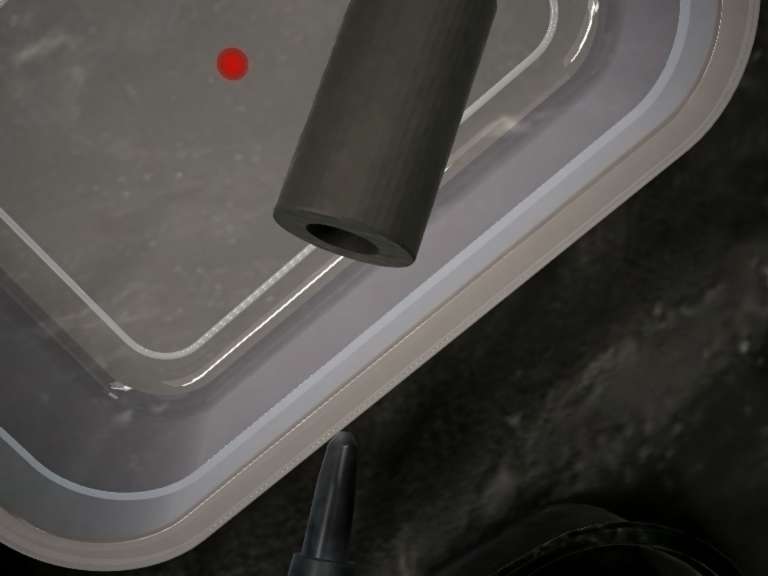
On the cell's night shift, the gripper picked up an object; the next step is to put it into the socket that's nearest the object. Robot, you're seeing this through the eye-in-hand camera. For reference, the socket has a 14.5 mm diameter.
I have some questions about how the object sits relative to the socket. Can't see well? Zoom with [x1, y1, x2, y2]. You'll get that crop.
[180, 146, 610, 576]
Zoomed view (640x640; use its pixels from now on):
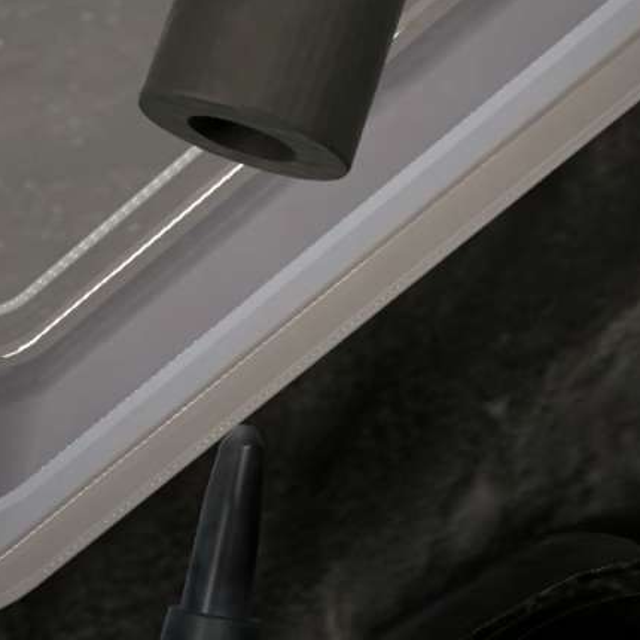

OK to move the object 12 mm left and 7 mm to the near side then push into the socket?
No. Tilt the object's back end 8.9 deg left, pivoting on its leading end. Then make that move, and slide it straight in.

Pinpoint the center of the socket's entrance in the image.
[242, 139]

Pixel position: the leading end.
[246, 425]

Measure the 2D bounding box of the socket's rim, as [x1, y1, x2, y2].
[187, 115, 297, 162]

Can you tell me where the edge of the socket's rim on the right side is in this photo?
[297, 158]

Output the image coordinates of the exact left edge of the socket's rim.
[186, 120]

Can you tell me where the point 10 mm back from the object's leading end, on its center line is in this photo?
[233, 506]

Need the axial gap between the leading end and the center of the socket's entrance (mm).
33

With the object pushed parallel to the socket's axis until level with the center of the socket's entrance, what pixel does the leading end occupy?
[327, 180]

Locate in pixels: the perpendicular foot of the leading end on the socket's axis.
[155, 392]
